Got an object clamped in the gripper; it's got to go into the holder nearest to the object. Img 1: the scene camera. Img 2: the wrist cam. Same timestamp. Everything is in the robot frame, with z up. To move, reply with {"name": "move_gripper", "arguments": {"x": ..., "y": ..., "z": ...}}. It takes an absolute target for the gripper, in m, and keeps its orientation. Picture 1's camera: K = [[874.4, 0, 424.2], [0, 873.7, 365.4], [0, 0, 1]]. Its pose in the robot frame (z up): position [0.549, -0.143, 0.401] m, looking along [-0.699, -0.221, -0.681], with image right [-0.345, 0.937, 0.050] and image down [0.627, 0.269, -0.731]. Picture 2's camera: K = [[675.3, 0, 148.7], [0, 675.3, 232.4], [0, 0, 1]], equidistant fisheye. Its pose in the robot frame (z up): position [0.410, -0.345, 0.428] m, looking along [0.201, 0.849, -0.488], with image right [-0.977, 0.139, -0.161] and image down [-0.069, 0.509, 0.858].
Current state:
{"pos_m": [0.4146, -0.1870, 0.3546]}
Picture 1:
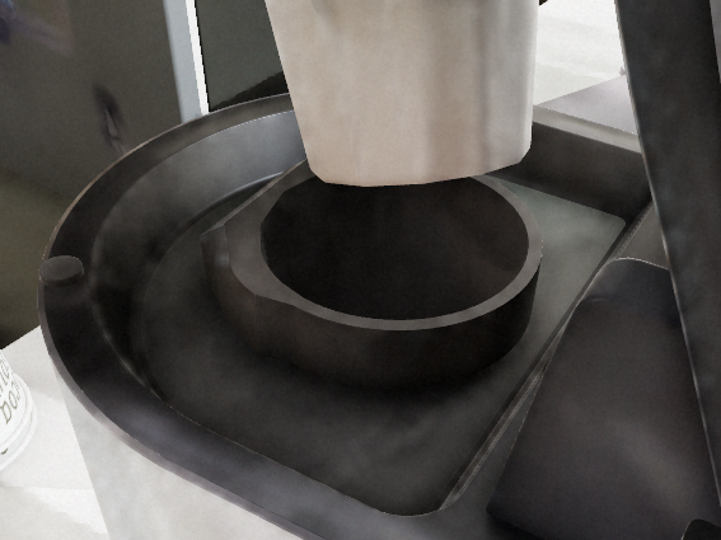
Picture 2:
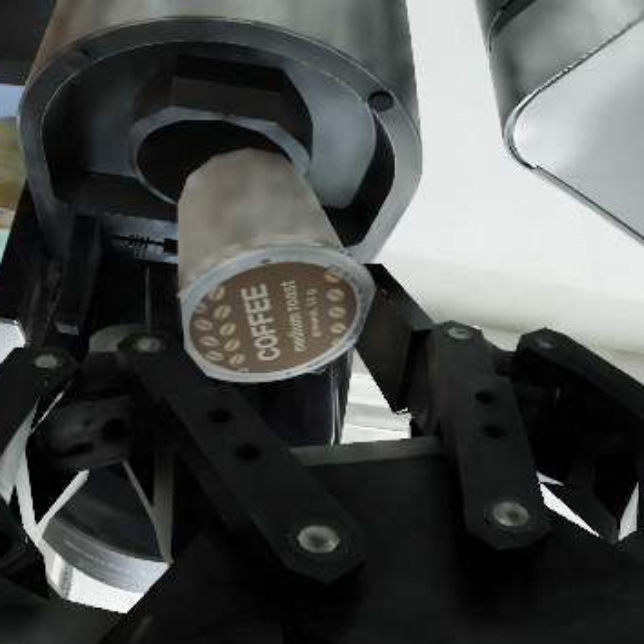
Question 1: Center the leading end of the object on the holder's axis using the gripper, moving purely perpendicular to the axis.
{"name": "move_gripper", "arguments": {"x": 0.4234, "y": -0.1880, "z": 0.3546}}
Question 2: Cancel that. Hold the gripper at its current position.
{"name": "move_gripper", "arguments": {"x": 0.4146, "y": -0.1870, "z": 0.3546}}
